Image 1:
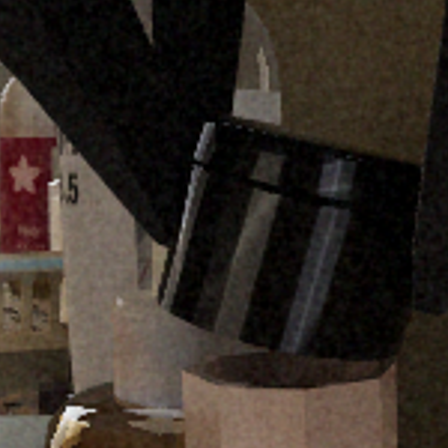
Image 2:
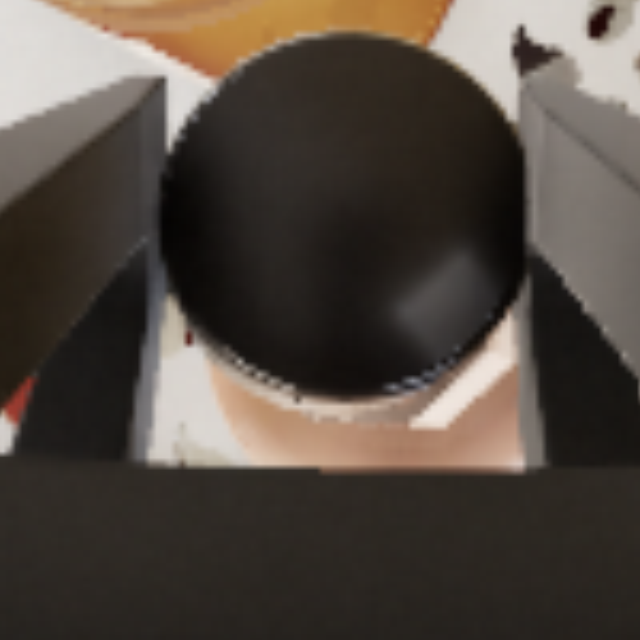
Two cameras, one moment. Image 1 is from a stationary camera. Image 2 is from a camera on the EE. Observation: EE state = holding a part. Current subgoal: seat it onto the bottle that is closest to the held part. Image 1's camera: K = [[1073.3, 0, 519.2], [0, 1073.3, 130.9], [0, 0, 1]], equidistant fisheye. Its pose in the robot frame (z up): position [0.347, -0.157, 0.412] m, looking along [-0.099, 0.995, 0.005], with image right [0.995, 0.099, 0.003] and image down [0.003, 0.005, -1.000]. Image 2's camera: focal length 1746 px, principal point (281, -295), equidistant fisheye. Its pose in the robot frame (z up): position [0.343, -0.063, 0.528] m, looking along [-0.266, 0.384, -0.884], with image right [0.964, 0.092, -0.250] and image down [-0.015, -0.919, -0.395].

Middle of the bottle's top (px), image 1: (289, 365)
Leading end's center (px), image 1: (281, 320)
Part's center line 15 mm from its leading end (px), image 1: (310, 180)
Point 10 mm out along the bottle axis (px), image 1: (287, 267)
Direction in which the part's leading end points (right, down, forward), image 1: [-0.22, 0.98, -0.01]
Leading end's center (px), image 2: (334, 248)
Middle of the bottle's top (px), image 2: (365, 297)
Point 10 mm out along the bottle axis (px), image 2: (337, 288)
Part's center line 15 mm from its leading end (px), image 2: (333, 224)
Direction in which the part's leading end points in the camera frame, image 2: [0.03, 0.41, 0.91]
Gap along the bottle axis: 4 mm
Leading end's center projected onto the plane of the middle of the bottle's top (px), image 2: (344, 253)
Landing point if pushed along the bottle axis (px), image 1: (281, 357)
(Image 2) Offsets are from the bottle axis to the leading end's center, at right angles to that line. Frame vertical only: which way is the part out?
Toward the top
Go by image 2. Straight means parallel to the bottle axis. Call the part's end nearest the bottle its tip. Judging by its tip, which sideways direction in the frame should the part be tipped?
Right
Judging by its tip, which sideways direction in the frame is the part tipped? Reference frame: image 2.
Left
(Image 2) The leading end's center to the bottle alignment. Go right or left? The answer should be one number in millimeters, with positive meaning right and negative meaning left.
2
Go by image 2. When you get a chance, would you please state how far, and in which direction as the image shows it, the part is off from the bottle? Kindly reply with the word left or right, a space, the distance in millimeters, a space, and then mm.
left 2 mm
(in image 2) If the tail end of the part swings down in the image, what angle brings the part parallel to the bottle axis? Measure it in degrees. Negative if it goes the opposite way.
0
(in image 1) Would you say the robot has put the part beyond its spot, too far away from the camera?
Yes
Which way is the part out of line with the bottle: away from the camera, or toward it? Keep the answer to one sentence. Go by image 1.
It is out of line away from the camera.
